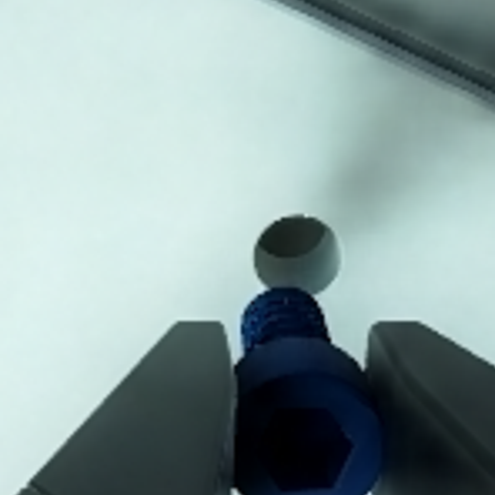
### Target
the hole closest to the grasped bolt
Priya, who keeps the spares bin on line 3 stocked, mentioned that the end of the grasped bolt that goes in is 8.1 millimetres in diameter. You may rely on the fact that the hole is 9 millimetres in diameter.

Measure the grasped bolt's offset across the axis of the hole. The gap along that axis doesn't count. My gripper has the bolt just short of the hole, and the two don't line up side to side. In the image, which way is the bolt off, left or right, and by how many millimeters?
Left, 3.0 mm

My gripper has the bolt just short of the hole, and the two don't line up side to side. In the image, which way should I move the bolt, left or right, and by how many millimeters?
Right, 3.0 mm

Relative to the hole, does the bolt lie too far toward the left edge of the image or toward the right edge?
It lies too far toward the left edge.

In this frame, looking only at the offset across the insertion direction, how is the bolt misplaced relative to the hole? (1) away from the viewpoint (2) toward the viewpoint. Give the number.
1
